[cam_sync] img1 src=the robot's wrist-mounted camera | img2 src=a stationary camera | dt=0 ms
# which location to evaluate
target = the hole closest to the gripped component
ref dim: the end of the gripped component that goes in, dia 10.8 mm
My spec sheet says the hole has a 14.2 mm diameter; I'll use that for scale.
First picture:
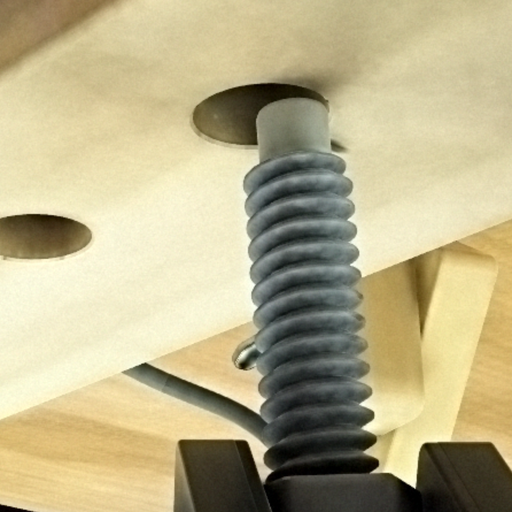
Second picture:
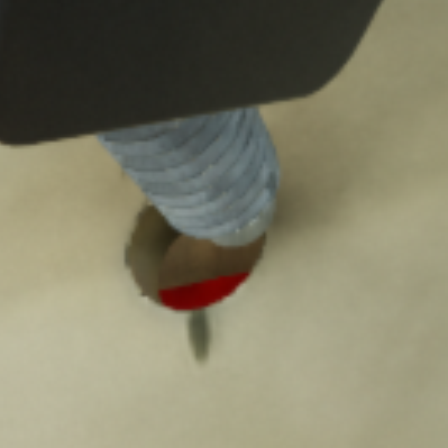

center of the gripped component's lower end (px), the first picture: (291, 111)
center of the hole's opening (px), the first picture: (260, 117)
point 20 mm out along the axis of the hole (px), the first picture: (269, 292)
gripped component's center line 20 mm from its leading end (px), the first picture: (306, 293)
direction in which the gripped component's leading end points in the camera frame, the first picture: [-0.03, -0.95, 0.30]
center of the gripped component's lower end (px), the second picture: (238, 214)
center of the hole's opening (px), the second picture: (192, 243)
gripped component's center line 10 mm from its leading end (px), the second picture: (212, 173)
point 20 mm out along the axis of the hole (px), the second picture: (122, 157)
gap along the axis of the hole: 1.9 mm
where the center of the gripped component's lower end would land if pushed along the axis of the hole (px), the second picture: (242, 221)
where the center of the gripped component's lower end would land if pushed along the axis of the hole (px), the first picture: (290, 94)

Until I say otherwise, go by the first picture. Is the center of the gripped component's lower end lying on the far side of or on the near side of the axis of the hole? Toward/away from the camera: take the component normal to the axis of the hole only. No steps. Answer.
near side

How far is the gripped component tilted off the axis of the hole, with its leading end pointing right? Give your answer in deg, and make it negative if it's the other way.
-1

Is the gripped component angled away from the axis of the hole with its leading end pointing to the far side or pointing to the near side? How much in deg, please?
1° to the near side

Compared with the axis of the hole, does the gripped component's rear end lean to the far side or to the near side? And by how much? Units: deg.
1° to the far side
